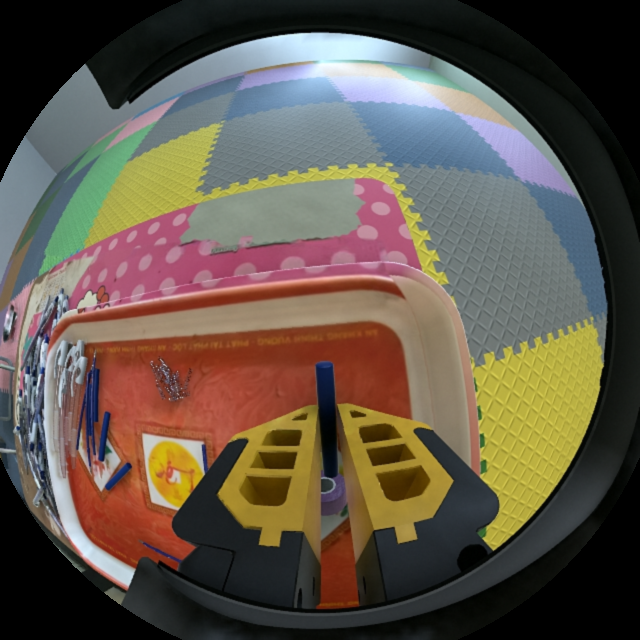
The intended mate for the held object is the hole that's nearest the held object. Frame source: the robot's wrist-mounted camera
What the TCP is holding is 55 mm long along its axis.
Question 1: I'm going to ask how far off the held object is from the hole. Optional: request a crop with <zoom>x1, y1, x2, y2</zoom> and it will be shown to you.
<zoom>280, 400, 430, 550</zoom>
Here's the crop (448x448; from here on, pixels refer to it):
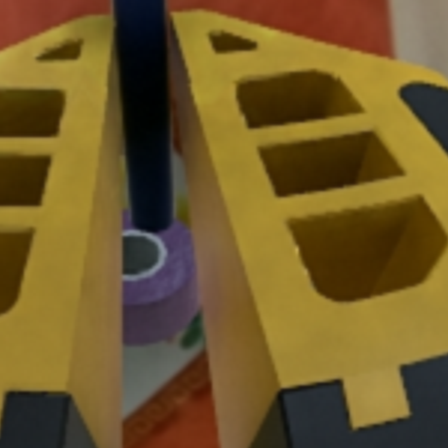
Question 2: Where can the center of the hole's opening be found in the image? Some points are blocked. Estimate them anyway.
[132, 254]
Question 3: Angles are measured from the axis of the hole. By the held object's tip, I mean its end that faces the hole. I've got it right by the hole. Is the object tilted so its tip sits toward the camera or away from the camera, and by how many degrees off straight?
Tip toward the camera, 3°
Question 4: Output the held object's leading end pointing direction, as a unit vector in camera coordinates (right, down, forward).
[0.06, 0.98, 0.17]
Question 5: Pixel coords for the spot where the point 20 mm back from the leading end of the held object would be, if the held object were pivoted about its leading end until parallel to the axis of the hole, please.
[142, 128]
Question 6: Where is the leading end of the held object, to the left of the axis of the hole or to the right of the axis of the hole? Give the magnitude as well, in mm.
4.0 mm right
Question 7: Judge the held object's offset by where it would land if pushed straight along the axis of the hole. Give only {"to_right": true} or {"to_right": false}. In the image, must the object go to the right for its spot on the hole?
{"to_right": false}
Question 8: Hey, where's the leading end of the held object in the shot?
[152, 219]
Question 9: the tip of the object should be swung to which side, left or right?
right
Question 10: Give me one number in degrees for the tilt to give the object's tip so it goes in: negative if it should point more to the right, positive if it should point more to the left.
-2°
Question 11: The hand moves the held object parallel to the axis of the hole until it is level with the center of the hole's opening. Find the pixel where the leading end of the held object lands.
[160, 293]
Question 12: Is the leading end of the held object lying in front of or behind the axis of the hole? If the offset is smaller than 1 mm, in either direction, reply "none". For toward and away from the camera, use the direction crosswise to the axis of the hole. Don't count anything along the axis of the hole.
In front
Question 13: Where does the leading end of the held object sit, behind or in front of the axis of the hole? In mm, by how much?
9.8 mm in front
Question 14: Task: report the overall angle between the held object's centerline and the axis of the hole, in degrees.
3
